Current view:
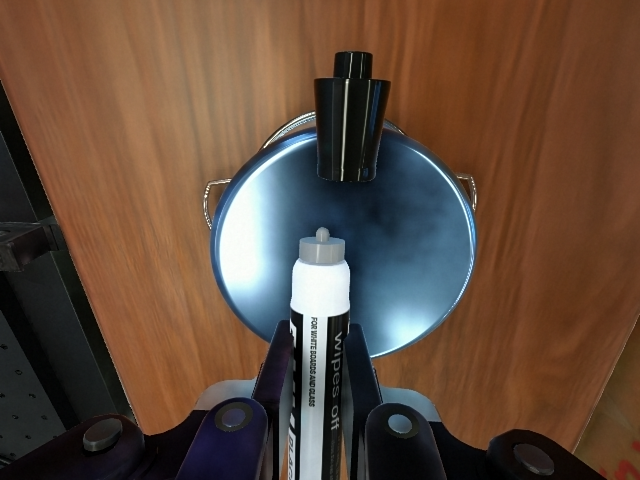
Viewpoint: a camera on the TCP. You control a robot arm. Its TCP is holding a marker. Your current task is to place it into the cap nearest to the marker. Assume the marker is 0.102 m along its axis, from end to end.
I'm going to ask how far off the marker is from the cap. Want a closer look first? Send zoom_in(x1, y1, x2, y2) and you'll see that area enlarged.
zoom_in(170, 110, 450, 390)
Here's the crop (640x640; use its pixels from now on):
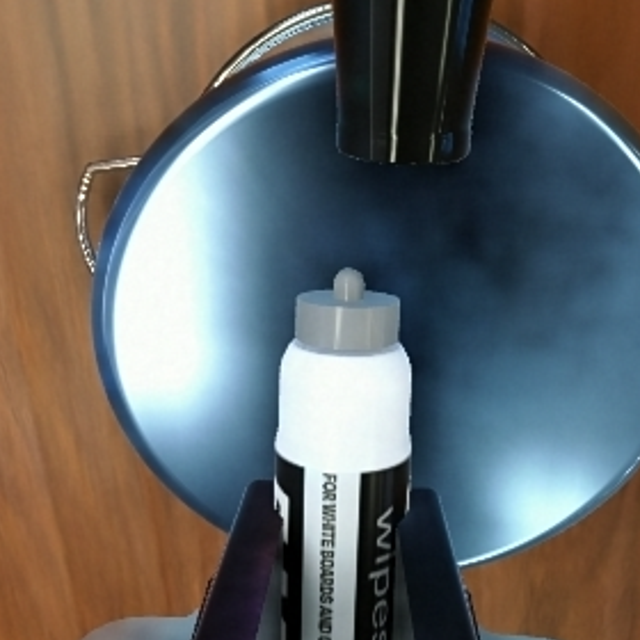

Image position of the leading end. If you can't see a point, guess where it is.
[349, 268]

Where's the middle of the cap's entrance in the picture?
[402, 149]

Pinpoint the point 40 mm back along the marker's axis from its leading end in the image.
[339, 567]

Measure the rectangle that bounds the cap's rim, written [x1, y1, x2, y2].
[341, 136, 461, 164]

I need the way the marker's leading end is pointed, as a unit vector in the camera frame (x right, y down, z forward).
[0.03, -0.98, -0.17]

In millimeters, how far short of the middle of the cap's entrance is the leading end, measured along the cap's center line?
14.4 mm

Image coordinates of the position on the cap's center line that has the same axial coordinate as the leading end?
[394, 263]

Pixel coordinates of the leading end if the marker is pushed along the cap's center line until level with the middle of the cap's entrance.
[354, 152]

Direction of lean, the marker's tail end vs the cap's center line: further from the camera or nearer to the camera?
Nearer

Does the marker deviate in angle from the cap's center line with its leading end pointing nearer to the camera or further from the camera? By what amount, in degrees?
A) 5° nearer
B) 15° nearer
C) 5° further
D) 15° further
D

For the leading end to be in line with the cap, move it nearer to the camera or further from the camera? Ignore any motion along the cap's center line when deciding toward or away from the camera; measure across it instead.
Further

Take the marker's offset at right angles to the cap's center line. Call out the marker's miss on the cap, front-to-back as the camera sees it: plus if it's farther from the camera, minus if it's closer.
-2.3 mm

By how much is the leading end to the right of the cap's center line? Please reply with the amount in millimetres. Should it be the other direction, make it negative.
-5.6

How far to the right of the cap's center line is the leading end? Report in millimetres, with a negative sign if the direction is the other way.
-5.6
